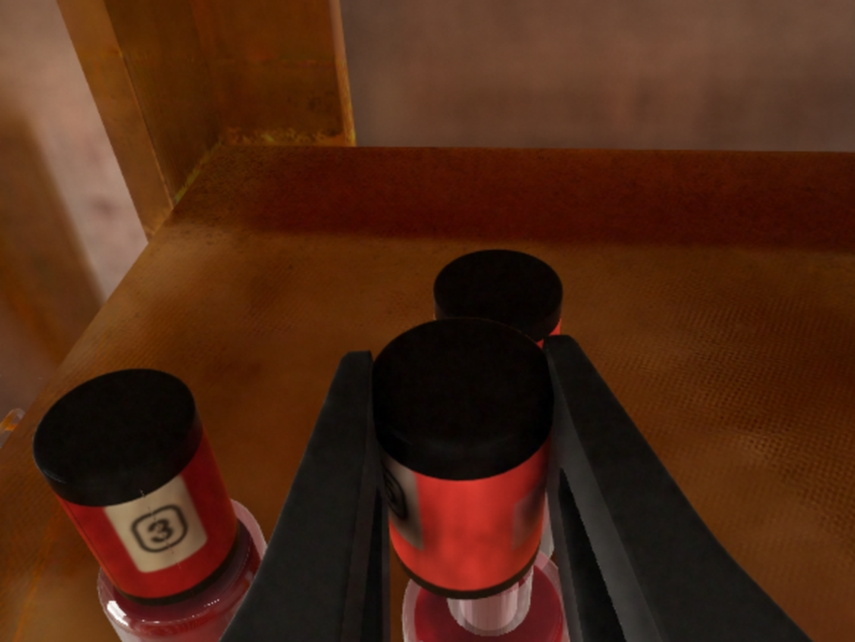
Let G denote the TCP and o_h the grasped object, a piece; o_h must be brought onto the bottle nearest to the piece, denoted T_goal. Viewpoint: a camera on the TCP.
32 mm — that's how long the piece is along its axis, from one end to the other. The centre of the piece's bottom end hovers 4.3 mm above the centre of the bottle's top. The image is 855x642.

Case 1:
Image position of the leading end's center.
[465, 529]
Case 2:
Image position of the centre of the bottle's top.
[489, 555]
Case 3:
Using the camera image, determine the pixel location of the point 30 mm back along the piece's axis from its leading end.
[460, 385]
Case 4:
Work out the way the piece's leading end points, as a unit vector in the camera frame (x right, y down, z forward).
[0.05, 0.74, 0.67]
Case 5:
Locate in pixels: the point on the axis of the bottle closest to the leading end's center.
[489, 539]
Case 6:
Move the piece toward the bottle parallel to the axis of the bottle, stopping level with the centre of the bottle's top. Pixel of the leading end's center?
[466, 546]
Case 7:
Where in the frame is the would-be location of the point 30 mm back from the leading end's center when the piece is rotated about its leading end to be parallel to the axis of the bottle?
[462, 382]
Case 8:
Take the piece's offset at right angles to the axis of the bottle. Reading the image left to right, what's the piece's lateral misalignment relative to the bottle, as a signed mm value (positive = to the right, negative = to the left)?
-3.4 mm
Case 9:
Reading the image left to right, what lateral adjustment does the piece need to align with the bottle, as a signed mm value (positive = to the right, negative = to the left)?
+3.4 mm
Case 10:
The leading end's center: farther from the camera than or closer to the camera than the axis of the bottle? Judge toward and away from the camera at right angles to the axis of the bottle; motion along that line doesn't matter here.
farther
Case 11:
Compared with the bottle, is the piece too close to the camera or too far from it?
Too far
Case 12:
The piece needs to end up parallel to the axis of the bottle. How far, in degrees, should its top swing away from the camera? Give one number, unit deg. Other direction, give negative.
1
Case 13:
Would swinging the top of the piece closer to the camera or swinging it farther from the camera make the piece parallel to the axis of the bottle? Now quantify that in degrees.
farther, 1°
